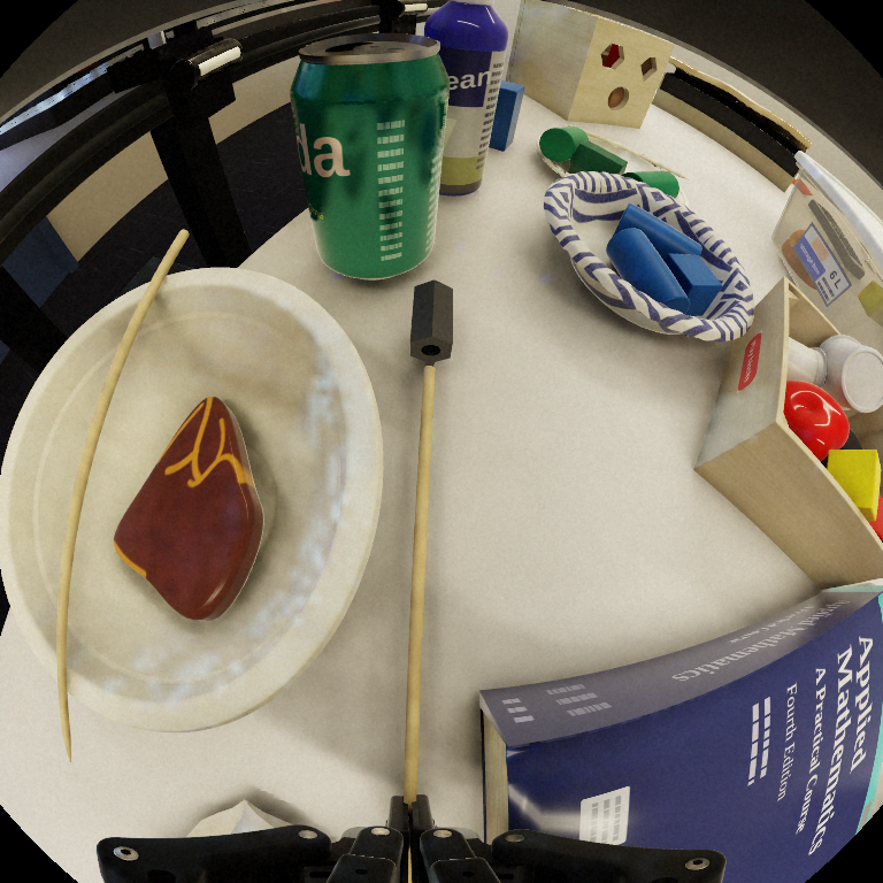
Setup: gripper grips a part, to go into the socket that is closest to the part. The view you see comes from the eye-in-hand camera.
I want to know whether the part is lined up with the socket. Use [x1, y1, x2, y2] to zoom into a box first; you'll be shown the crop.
[360, 310, 480, 430]
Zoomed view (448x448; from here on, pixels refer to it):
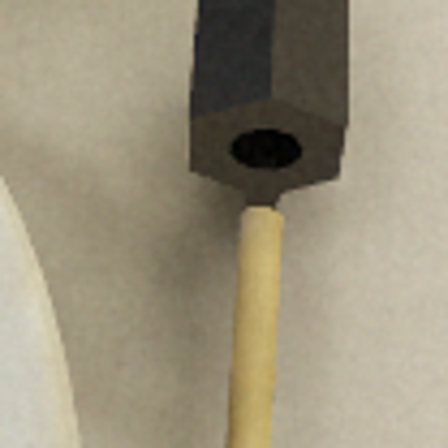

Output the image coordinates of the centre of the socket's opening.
[266, 149]

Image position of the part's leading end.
[261, 215]

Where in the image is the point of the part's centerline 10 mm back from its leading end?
[256, 296]

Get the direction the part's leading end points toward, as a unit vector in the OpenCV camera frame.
[0.04, -0.93, 0.37]

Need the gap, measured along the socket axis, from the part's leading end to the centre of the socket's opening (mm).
6.2

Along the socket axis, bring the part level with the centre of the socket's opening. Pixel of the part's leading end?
[263, 168]

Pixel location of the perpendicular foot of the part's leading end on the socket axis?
[264, 197]

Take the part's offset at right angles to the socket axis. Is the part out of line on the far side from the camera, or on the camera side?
On the far side from the camera, 3.5 mm.

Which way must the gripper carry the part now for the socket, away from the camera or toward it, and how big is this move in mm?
Toward the camera, 3.5 mm.
